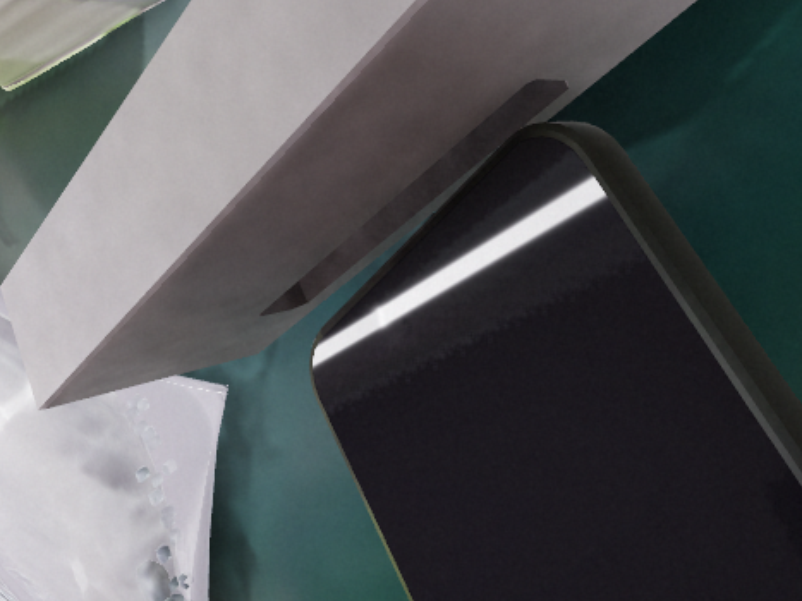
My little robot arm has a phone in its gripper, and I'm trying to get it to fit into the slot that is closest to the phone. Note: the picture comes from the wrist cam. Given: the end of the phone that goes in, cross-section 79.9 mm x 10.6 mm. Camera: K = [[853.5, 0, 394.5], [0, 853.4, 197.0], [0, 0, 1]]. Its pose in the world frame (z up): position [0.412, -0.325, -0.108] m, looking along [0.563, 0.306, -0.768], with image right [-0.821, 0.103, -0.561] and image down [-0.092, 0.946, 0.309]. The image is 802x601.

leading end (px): (419, 241)
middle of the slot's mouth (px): (394, 215)
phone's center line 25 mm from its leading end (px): (490, 368)
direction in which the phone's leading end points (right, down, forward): [-0.45, -0.81, 0.37]
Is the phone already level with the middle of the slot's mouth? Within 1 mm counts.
no
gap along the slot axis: 6.7 mm
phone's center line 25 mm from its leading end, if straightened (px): (483, 373)
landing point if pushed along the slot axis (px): (403, 207)
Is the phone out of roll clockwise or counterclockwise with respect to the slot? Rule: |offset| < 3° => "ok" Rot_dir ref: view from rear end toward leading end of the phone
ok
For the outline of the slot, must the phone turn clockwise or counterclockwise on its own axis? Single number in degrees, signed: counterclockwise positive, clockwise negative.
-1
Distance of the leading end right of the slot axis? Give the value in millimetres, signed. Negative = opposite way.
2.1
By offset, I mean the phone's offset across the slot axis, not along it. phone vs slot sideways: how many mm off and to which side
2.1 mm, right
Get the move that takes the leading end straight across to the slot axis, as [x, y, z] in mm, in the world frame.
[2.2, 1.7, 0.0]
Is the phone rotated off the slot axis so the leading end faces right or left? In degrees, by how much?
3° left
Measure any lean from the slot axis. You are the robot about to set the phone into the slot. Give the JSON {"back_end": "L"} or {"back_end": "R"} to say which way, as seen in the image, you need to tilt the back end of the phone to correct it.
{"back_end": "L"}
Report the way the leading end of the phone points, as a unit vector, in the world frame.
[0.66, -0.70, -0.29]
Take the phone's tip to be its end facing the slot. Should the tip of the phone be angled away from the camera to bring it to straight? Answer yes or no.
no
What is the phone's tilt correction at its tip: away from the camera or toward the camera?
The tip needs 4° toward the camera.
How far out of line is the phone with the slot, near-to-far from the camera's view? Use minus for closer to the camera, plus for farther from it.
-1.8 mm
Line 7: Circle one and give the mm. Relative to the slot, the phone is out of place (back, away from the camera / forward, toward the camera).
Forward, toward the camera, 1.8 mm
